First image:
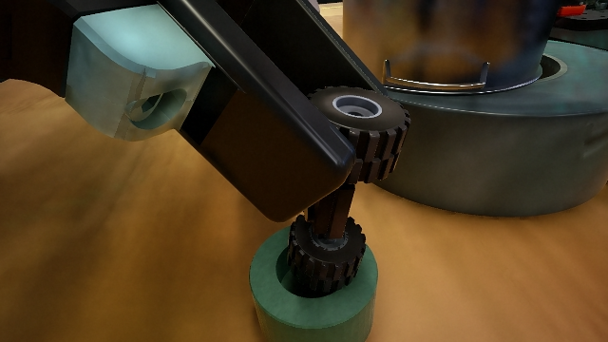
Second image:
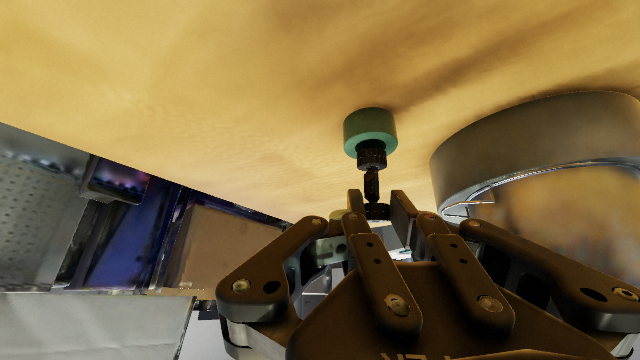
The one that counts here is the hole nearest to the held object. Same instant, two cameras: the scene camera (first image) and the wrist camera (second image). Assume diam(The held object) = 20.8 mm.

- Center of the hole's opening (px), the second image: (370, 147)
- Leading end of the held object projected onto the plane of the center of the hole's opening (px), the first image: (322, 265)
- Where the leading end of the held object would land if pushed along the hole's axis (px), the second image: (371, 149)
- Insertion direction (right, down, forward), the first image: [0.07, 0.83, 0.55]
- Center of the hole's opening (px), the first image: (312, 264)
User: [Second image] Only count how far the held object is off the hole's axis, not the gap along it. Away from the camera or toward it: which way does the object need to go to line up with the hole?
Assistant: toward
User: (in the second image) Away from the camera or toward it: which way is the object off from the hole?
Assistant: away
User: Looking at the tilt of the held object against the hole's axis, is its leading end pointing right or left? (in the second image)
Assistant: Right
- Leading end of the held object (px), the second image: (371, 152)
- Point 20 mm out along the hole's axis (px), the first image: (308, 213)
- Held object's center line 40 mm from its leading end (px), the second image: (373, 208)
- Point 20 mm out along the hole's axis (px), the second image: (372, 173)
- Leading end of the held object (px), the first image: (322, 259)
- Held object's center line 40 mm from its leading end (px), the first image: (348, 143)
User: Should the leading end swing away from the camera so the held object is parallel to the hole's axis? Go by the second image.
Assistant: Yes
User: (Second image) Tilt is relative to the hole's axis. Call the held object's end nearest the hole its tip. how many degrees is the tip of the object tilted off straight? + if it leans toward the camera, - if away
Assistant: +10°
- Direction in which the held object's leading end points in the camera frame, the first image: [-0.10, 0.78, 0.61]
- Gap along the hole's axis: 2.4 mm
